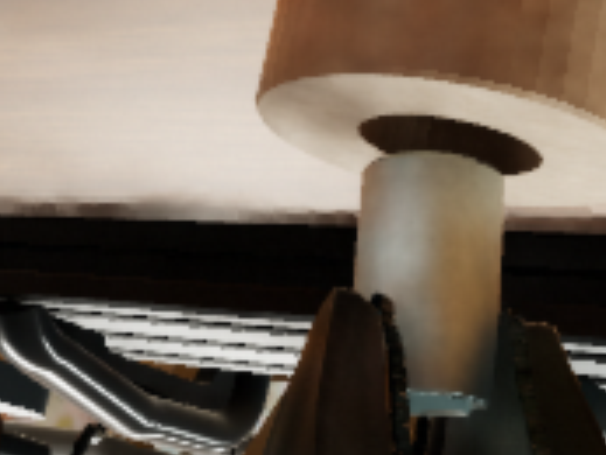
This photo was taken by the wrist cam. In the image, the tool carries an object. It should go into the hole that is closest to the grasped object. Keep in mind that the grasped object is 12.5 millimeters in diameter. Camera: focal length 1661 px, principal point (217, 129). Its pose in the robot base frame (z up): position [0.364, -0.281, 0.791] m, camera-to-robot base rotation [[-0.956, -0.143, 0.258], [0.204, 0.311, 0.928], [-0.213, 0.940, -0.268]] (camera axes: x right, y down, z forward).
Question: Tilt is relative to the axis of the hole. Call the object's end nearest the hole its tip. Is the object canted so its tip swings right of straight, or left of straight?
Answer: Left

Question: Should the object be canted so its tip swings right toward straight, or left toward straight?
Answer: Right

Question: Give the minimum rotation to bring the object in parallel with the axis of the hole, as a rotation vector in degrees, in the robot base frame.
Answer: [-1, 7, 0]

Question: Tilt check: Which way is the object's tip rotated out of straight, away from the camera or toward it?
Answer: The tip is rotated 2.2° away from the camera.

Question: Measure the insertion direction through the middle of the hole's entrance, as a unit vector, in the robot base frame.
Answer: [0.00, 0.00, -1.00]

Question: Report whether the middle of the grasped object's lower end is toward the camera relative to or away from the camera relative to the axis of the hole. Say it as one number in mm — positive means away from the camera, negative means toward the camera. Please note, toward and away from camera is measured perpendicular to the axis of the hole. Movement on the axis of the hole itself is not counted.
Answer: +2

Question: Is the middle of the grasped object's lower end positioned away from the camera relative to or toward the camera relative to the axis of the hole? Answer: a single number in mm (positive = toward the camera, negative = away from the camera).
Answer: -2

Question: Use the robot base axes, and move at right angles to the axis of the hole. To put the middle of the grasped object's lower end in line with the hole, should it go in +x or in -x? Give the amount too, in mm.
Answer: -x, 1 mm

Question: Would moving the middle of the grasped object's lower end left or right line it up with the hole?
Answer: right
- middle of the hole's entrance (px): (449, 146)
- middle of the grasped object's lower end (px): (433, 172)
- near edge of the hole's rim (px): (455, 118)
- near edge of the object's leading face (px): (436, 150)
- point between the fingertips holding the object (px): (420, 341)
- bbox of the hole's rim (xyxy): [358, 113, 542, 176]
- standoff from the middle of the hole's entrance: 2 mm
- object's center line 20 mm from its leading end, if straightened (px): (391, 396)
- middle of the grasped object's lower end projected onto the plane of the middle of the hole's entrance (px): (437, 151)
